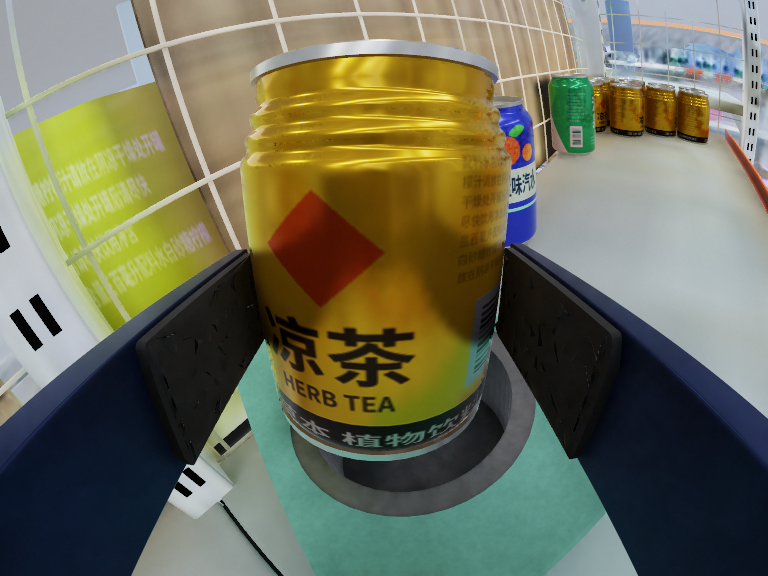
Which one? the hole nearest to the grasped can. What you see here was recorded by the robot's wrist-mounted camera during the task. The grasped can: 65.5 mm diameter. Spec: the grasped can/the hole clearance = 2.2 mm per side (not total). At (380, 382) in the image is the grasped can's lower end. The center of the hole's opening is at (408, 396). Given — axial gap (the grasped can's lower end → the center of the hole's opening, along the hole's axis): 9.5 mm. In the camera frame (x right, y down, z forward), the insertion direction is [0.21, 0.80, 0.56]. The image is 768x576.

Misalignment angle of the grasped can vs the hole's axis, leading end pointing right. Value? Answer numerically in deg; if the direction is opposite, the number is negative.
-13

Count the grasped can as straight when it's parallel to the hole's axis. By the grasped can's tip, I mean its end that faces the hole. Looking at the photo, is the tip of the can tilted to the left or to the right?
To the left.

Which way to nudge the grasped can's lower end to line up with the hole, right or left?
Right

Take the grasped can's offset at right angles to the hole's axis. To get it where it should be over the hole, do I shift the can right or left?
right

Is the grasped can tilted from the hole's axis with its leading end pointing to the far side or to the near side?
Near side
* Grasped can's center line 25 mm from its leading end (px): (378, 314)
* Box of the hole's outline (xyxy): [310, 326, 512, 492]
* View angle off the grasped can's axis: 51°
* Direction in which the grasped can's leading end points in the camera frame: [0.01, 0.91, 0.41]
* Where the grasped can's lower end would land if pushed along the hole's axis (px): (386, 399)
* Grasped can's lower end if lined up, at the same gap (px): (403, 378)
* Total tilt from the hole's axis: 16°
